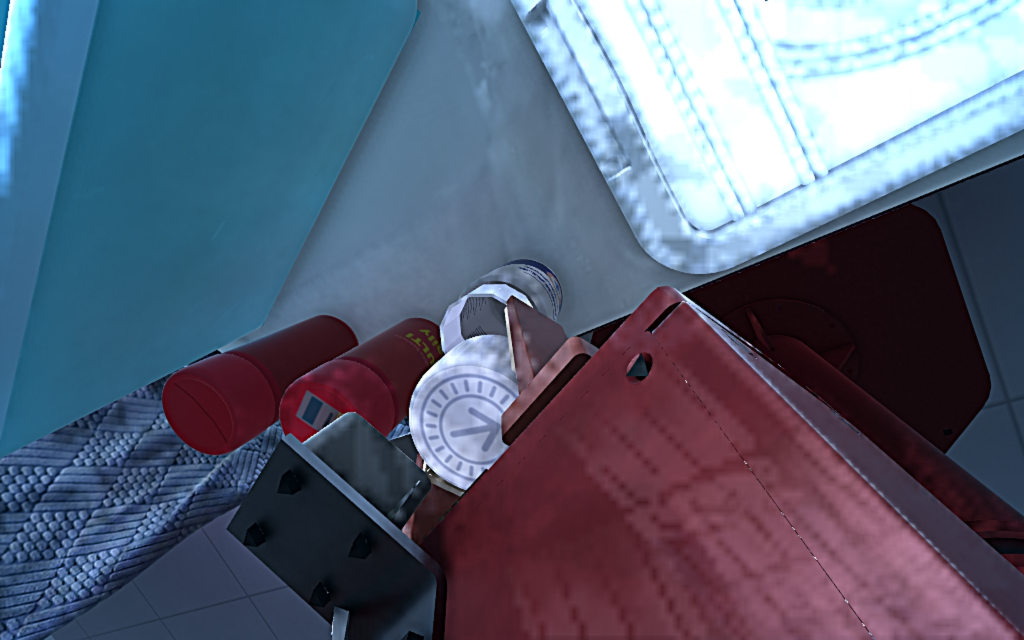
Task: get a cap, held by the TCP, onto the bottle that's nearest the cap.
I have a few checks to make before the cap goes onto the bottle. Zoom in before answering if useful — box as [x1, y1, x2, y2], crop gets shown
[330, 200, 640, 510]
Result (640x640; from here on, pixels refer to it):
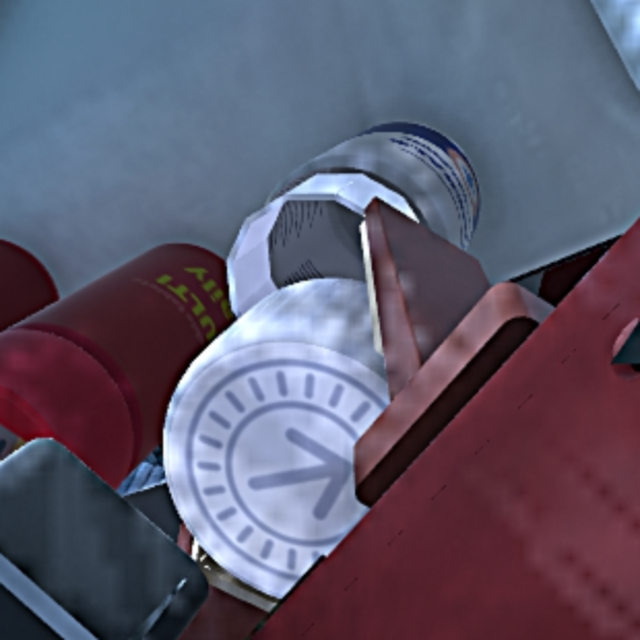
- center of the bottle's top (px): (318, 287)
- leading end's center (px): (344, 407)
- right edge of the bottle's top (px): (414, 294)
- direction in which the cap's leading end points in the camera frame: [0.24, -0.25, 0.94]
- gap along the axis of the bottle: 30.7 mm
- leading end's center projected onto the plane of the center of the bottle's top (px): (385, 341)
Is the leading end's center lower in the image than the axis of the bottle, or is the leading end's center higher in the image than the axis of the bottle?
lower
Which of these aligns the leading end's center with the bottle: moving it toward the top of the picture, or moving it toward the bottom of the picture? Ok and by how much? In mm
up, 10.6 mm
